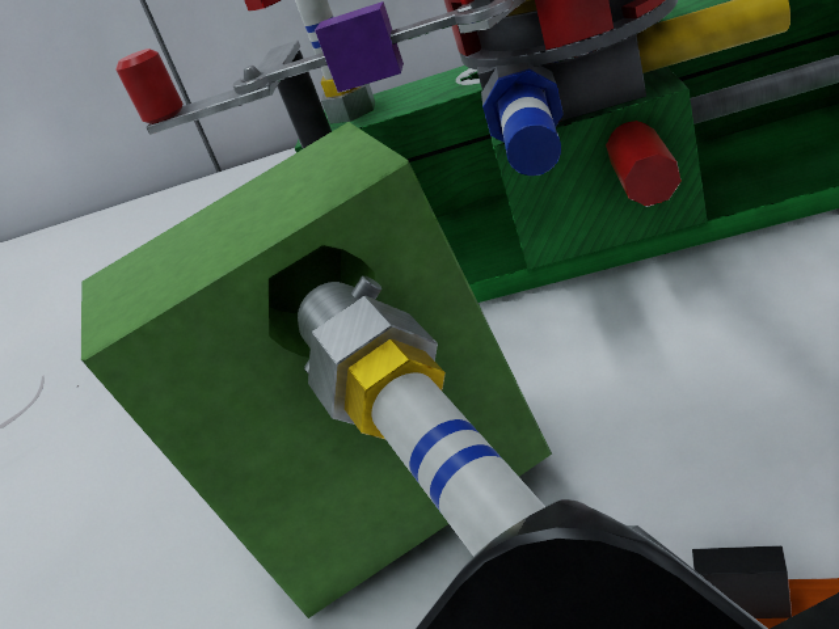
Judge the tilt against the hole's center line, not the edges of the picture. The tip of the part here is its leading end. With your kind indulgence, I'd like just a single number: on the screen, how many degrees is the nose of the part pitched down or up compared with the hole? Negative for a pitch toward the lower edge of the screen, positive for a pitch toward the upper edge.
+9°

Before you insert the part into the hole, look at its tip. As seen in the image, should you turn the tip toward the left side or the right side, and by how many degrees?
The right side, 8 degrees
